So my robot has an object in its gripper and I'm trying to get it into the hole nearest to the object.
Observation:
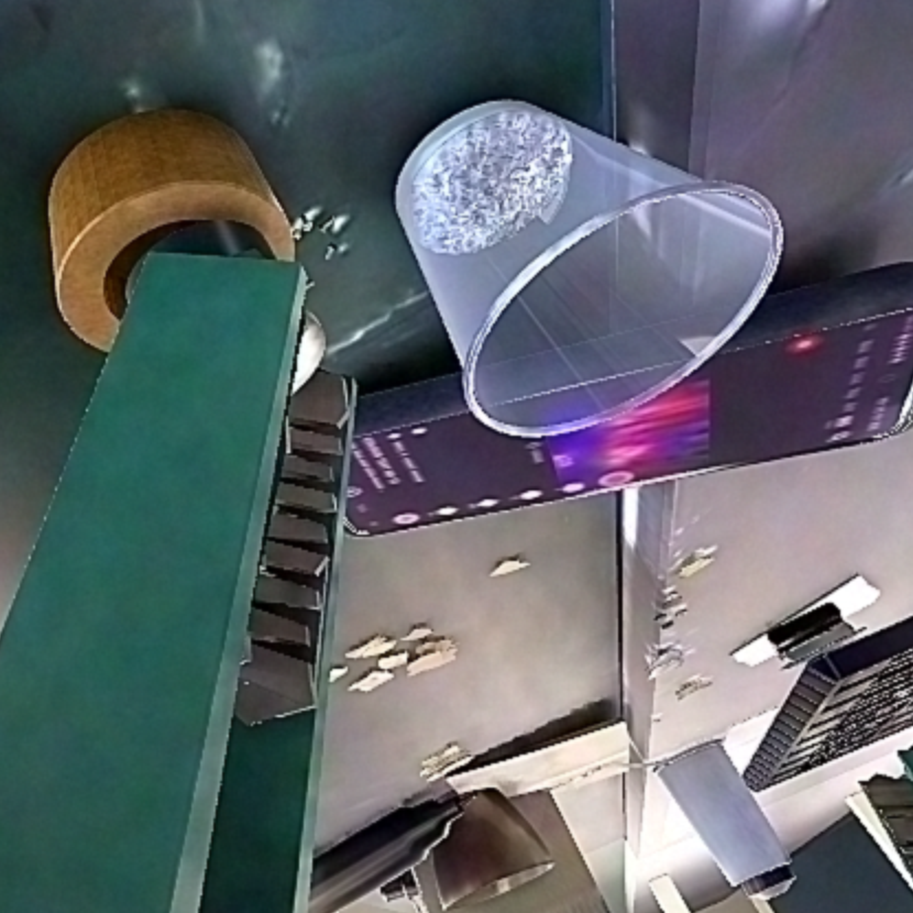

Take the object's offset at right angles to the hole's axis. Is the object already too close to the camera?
Yes

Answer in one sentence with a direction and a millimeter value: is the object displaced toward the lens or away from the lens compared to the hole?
It is displaced 2.8 mm toward the lens.

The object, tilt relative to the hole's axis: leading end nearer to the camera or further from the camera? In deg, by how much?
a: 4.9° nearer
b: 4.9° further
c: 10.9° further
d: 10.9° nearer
a

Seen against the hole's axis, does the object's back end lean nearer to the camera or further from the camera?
Further

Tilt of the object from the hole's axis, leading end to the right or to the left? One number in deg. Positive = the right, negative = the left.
-3.4

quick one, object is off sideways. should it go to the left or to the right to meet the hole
to the left

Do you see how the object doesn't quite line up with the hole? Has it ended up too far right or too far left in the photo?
It's ended up too far right.
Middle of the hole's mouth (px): [180, 279]
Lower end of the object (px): [198, 271]
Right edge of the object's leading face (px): [267, 244]
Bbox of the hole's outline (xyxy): [102, 219, 254, 332]
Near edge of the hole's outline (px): [162, 224]
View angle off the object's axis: 53.3°
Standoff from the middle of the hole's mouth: 0.0022 m
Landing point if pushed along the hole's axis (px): [195, 263]
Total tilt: 6.0°
